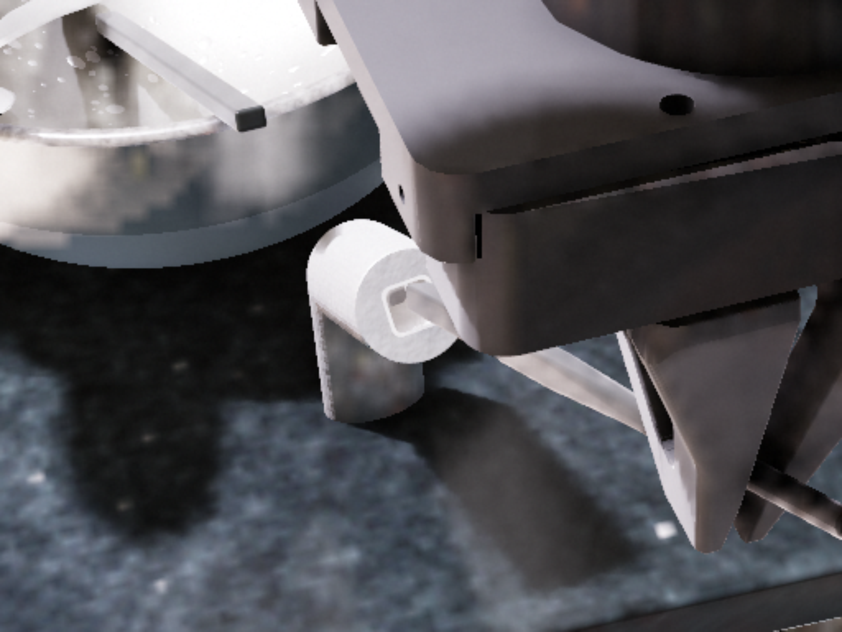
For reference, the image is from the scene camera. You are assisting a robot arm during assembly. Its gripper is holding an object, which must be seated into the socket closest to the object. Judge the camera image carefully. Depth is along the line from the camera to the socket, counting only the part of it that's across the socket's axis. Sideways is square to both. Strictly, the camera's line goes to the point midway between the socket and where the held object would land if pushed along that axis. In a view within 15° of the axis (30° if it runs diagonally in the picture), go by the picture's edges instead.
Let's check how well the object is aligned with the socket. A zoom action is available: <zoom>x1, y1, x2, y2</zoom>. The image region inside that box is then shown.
<zoom>320, 210, 500, 390</zoom>
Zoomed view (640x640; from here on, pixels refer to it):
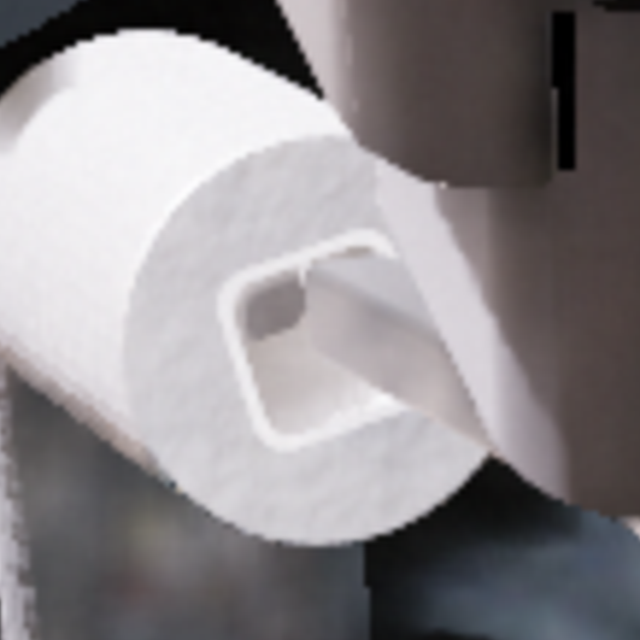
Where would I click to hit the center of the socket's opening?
(324, 340)
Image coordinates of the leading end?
(351, 305)
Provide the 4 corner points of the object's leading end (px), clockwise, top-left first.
(299, 262), (394, 250), (403, 347), (308, 359)
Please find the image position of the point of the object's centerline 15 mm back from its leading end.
(410, 336)
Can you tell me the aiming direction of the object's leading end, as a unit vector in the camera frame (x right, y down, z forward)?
[-0.23, -0.13, 0.97]
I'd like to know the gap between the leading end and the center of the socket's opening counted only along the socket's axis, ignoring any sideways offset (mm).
11.5 mm
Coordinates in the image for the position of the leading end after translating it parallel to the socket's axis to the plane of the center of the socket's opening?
(306, 277)
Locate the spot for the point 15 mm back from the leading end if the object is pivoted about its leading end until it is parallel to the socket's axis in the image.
(412, 342)
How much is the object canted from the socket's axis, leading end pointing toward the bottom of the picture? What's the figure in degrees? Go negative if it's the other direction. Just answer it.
+1
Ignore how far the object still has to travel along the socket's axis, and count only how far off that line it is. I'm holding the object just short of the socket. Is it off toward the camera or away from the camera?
It's off toward the camera.
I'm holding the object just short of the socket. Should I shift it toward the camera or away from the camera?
I should shift it away from the camera.
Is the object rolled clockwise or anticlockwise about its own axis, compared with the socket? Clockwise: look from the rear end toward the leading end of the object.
clockwise
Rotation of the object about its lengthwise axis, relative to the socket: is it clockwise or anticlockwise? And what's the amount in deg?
clockwise, 12°
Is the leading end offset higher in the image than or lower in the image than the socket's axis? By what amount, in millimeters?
higher, 2.6 mm
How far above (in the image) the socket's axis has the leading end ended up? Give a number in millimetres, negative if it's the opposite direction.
+2.6
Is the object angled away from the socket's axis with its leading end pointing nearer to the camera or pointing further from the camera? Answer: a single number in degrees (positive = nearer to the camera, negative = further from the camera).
-1
